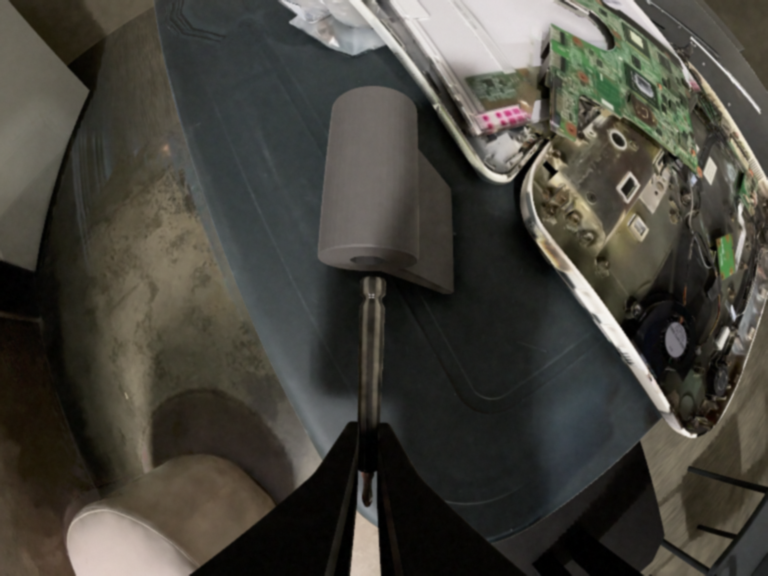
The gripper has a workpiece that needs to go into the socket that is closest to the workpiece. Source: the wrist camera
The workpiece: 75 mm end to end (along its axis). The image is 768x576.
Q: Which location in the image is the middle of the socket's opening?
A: (367, 260)
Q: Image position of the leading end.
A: (373, 278)
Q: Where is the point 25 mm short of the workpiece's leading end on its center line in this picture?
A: (370, 359)
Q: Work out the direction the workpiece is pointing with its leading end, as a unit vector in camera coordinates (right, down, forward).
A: [0.03, -0.99, 0.12]
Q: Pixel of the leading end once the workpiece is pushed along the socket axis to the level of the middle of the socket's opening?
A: (373, 263)
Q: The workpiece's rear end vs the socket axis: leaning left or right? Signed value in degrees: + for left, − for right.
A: 0
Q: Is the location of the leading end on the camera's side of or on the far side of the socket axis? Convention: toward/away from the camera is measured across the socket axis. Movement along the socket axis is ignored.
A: Far side
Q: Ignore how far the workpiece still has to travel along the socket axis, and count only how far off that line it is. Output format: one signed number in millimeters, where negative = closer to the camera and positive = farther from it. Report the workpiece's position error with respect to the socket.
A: 4
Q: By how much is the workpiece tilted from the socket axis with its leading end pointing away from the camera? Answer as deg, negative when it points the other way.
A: -3
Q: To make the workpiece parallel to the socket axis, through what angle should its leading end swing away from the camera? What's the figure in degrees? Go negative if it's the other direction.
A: 3
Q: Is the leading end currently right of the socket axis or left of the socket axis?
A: Right
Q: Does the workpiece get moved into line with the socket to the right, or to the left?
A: left
